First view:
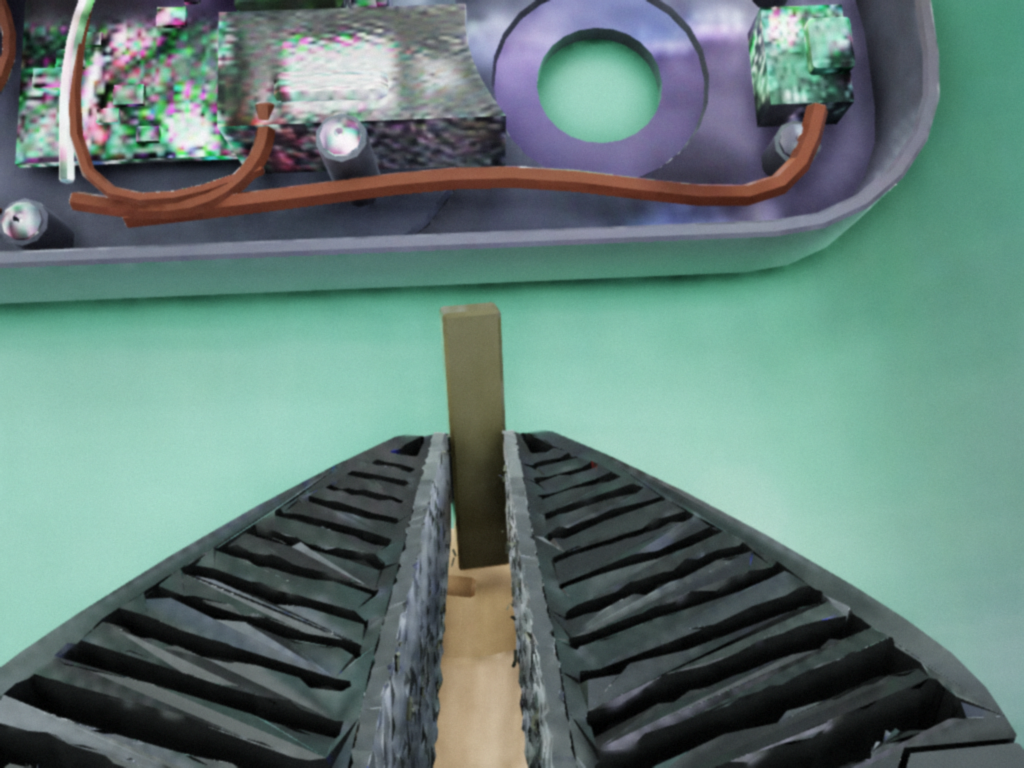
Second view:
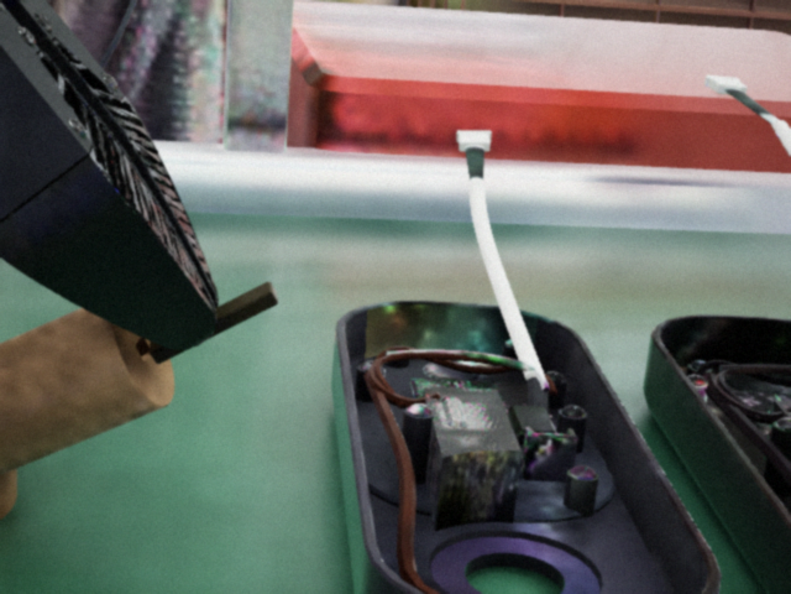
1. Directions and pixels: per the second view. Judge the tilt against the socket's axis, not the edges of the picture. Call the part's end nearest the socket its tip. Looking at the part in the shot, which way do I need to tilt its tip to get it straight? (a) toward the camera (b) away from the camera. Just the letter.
b

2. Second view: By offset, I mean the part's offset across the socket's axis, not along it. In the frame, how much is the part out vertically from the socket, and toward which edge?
2 mm, toward the bottom edge

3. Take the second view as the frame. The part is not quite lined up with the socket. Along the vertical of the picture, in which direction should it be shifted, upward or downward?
Upward

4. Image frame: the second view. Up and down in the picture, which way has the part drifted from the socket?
Down

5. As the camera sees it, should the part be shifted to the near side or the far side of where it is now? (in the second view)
the far side

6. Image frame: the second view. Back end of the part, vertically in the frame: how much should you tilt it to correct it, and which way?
3.8°, down
